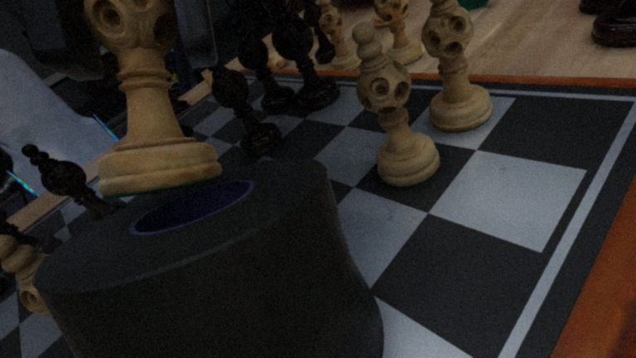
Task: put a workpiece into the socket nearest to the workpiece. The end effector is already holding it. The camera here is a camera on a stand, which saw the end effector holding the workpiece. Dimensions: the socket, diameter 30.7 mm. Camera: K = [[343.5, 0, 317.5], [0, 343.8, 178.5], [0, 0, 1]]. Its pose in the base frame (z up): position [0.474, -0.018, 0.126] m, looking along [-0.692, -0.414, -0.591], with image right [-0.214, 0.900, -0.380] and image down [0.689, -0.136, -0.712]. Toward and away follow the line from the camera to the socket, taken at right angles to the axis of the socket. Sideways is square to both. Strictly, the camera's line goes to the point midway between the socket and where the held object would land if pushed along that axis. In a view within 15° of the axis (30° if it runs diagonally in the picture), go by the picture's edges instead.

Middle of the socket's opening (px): (195, 203)
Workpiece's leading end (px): (165, 186)
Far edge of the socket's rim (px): (189, 193)
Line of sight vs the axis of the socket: 77°
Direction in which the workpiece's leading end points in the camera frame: [0.14, 0.98, 0.12]
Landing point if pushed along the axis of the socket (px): (175, 210)
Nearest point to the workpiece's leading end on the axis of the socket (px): (185, 179)
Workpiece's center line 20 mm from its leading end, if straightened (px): (133, 110)
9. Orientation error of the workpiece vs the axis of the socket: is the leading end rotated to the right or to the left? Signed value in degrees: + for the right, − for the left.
-10
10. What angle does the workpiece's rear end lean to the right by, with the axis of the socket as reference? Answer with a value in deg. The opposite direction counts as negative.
10
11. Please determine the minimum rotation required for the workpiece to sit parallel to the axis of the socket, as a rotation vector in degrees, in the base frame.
[3, 11, 1]
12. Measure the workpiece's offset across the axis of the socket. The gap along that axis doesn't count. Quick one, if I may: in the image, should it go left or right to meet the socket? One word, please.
right
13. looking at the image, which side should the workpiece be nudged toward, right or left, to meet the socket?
right
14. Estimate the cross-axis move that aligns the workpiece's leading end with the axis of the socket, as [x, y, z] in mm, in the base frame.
[-3.1, 3.8, -1.3]
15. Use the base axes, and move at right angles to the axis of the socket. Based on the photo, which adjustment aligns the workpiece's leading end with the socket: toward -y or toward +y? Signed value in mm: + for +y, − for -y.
3.8
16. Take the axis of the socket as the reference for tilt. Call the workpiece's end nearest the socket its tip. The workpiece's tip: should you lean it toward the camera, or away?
away
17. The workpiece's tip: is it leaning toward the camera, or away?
toward
